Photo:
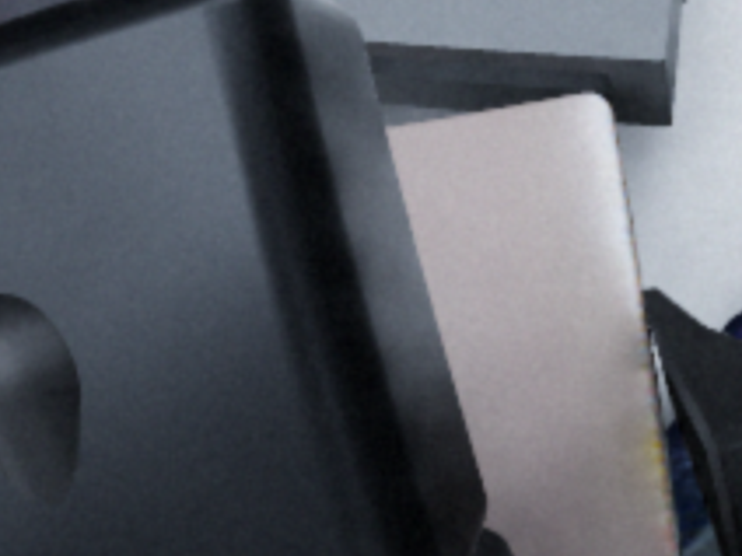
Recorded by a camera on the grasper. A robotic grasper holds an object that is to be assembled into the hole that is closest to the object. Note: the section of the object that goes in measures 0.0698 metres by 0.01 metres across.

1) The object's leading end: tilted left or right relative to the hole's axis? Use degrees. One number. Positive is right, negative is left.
-15
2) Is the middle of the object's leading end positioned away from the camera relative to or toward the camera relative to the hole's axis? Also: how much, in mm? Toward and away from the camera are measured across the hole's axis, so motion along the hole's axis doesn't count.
Unclear from this view: probably between 8.0 mm toward and 3.0 mm away. I'd look again from closer, or from another side.
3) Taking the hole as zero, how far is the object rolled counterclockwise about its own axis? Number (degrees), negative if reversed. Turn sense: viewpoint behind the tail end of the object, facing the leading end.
0
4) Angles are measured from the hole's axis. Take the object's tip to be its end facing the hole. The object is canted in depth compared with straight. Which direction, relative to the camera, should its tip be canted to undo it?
Toward the camera
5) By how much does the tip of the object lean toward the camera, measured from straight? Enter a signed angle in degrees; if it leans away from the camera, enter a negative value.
-6°
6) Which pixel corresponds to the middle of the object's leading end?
(459, 121)
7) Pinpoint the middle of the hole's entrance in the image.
(460, 72)
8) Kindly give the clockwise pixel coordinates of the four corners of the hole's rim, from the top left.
(314, 50), (609, 73), (613, 92), (331, 69)
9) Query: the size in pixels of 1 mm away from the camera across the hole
1.5
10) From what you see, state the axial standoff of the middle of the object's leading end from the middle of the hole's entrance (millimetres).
12.5 mm
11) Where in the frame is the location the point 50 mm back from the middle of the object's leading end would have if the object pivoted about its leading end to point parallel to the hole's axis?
(417, 336)
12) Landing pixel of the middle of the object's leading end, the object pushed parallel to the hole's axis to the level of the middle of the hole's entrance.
(469, 71)
